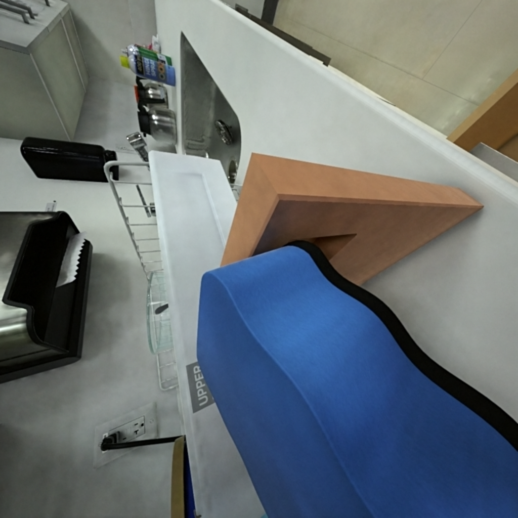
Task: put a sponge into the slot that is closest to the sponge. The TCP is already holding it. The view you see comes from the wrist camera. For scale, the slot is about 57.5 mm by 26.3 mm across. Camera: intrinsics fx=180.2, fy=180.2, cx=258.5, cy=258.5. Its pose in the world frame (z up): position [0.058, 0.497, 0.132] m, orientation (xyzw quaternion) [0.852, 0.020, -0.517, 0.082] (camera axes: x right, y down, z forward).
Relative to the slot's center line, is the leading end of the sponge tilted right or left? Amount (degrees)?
Left, 16°
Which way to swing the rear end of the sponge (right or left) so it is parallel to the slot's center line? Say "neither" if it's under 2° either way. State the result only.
Left
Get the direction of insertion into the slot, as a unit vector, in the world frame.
[-0.67, 0.74, 0.00]
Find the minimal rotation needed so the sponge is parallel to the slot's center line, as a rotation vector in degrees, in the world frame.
[-10, -9, -9]
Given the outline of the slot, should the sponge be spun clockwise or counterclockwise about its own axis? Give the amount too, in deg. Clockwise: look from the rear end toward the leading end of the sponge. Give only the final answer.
Counterclockwise, 1°
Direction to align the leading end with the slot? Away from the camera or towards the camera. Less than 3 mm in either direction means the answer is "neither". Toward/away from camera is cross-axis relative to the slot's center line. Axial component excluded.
Away
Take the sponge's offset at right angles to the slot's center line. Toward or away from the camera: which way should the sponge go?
Away from the camera
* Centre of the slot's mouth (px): (284, 284)
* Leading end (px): (233, 308)
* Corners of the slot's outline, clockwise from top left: (289, 238), (358, 233), (281, 304), (236, 317)
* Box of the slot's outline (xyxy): [236, 233, 358, 317]
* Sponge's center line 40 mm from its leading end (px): (350, 485)
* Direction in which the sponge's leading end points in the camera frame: [-0.59, -0.66, 0.46]
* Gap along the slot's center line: 6.8 mm
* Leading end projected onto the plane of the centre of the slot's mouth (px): (226, 287)
